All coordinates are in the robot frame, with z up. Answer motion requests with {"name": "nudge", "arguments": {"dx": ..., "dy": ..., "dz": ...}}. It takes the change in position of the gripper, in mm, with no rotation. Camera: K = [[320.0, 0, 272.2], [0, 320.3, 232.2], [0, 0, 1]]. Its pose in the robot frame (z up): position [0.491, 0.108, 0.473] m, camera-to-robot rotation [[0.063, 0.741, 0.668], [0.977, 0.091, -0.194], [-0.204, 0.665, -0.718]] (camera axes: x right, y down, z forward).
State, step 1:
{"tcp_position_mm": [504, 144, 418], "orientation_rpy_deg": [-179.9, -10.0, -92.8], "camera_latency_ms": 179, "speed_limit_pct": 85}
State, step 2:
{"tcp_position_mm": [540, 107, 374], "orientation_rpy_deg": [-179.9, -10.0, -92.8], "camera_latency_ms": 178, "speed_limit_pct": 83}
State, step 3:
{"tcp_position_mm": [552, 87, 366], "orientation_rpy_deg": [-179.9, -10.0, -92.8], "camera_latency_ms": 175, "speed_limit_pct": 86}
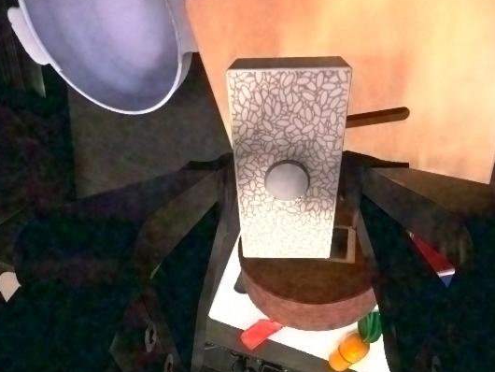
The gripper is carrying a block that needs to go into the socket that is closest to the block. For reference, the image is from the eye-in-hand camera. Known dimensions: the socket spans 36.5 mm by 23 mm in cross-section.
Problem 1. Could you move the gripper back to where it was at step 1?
{"name": "nudge", "arguments": {"dx": -48, "dy": 57, "dz": 52}}
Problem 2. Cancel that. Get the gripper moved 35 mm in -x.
{"name": "nudge", "arguments": {"dx": -35, "dy": 0, "dz": 0}}
